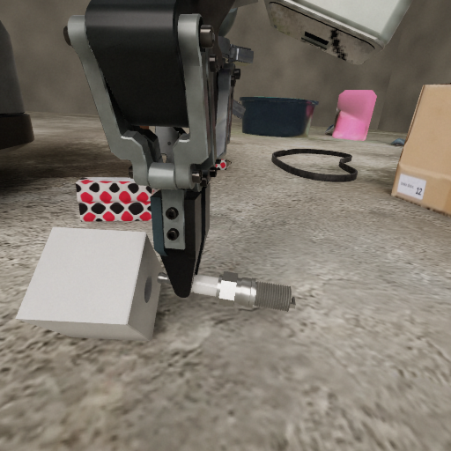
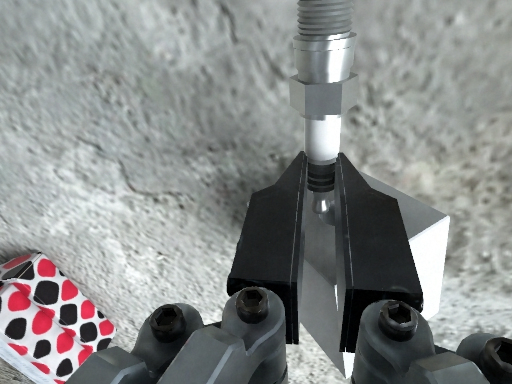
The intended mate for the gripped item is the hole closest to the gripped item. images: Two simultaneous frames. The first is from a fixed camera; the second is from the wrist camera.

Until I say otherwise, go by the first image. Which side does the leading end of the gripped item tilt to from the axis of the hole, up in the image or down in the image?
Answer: Up

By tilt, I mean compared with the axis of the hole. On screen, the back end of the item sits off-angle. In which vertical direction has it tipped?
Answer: Down

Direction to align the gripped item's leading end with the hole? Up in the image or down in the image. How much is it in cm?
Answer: Down, 0.64 cm

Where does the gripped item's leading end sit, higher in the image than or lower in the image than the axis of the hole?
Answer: Higher

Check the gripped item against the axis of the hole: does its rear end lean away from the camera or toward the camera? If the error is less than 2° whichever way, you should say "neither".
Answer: Toward

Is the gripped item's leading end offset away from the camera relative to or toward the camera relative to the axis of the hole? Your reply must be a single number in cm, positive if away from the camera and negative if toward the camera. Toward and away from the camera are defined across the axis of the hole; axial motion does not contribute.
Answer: +0.34

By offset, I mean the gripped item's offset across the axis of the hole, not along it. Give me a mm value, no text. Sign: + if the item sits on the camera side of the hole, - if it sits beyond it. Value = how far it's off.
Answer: -3.4
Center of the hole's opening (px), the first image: x=148, y=288
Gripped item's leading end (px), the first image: x=158, y=277
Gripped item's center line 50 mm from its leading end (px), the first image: x=246, y=291
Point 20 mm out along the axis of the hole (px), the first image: x=184, y=290
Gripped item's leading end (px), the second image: x=320, y=209
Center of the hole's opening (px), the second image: x=340, y=212
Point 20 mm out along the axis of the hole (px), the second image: x=335, y=162
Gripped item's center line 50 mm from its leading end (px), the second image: x=323, y=52
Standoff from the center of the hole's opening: 0.44 cm
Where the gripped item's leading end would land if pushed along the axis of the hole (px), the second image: x=321, y=219
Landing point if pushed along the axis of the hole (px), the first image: x=151, y=277
